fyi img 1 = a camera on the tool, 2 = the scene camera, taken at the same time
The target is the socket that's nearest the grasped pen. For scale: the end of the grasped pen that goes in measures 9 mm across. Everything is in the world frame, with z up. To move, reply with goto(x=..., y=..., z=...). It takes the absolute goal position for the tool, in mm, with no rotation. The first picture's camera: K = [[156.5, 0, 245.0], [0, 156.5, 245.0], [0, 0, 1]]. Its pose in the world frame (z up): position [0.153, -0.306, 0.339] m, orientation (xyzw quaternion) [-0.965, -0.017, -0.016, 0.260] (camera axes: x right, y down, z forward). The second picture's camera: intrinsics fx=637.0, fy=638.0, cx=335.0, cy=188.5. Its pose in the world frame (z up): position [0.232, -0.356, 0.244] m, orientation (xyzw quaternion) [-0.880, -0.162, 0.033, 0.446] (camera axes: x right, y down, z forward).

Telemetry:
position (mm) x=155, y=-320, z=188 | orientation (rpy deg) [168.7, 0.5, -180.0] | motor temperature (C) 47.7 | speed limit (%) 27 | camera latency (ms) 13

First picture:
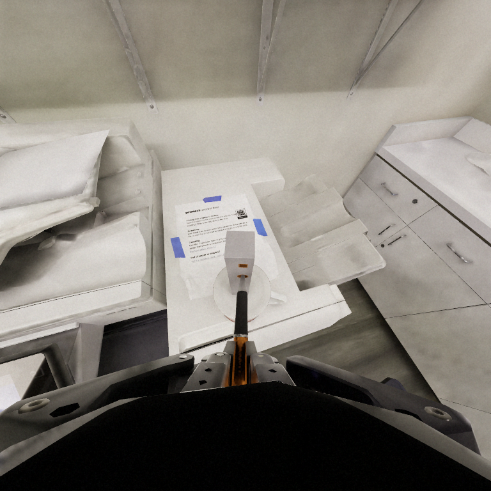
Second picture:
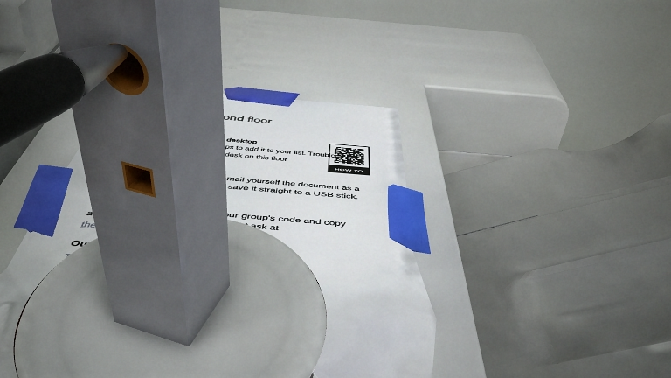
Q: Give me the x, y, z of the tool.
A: x=155, y=-320, z=188
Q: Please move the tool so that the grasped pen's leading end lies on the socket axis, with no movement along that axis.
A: goto(x=155, y=-320, z=184)
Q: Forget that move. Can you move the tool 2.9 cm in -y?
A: goto(x=155, y=-349, z=188)
